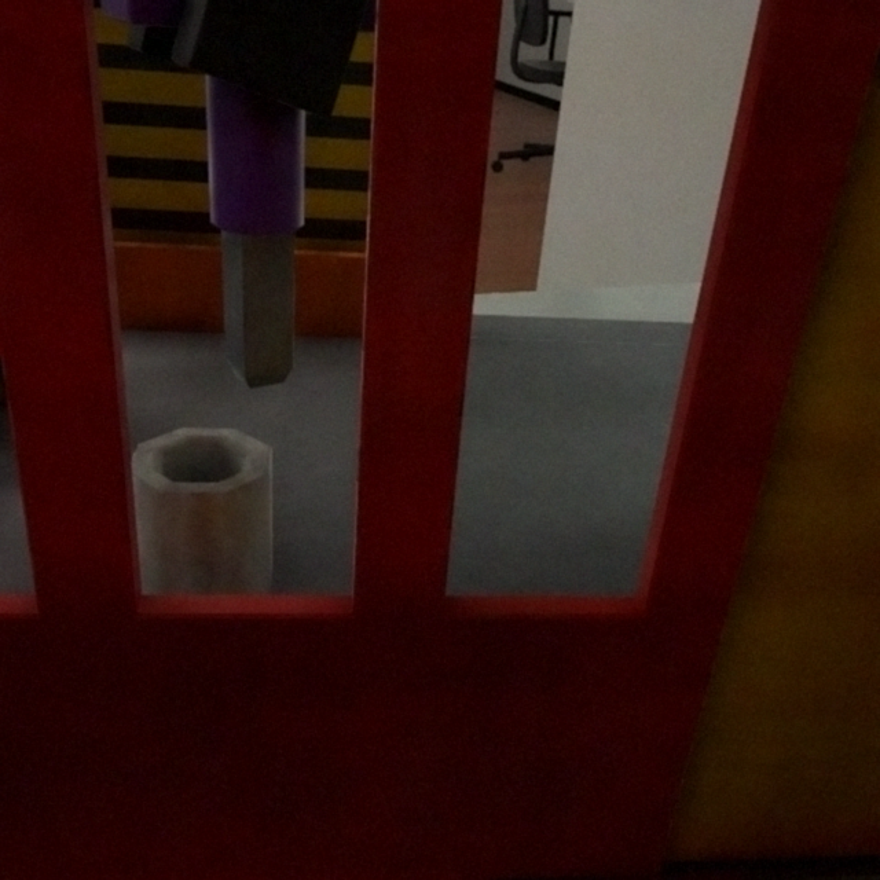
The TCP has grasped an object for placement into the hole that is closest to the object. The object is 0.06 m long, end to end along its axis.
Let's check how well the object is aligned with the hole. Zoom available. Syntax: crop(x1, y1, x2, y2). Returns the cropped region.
crop(20, 140, 490, 610)
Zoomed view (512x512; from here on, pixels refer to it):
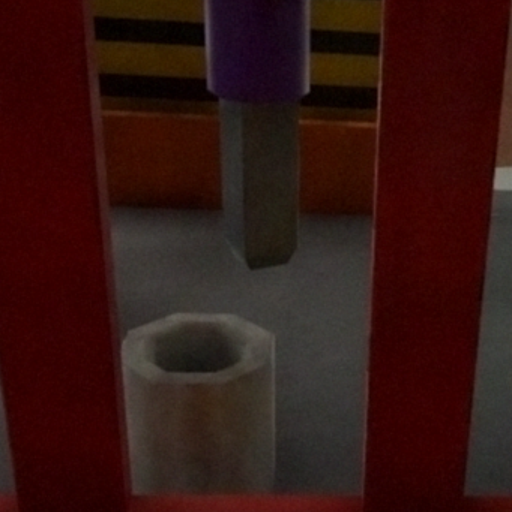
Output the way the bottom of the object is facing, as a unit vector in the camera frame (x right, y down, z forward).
[-0.07, 0.89, 0.45]
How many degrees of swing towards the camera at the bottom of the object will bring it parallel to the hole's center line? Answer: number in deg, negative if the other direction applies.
-0.3
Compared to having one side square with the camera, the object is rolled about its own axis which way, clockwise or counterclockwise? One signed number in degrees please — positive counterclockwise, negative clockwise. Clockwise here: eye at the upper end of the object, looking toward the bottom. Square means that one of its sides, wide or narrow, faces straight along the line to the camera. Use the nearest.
23.4
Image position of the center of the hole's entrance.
(197, 345)
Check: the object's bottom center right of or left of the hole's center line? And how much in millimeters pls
right, 9.3 mm
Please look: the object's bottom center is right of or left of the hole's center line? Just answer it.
right
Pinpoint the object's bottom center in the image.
(261, 261)
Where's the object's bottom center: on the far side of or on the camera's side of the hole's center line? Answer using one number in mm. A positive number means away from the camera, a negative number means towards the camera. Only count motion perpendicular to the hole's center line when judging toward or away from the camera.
-4.1
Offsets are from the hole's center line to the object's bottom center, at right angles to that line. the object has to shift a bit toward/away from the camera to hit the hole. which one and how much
away, 4.1 mm
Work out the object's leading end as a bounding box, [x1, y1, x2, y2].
[229, 248, 293, 274]
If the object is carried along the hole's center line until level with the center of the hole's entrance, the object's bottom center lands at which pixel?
(262, 357)
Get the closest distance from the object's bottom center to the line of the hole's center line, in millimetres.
10.2 mm
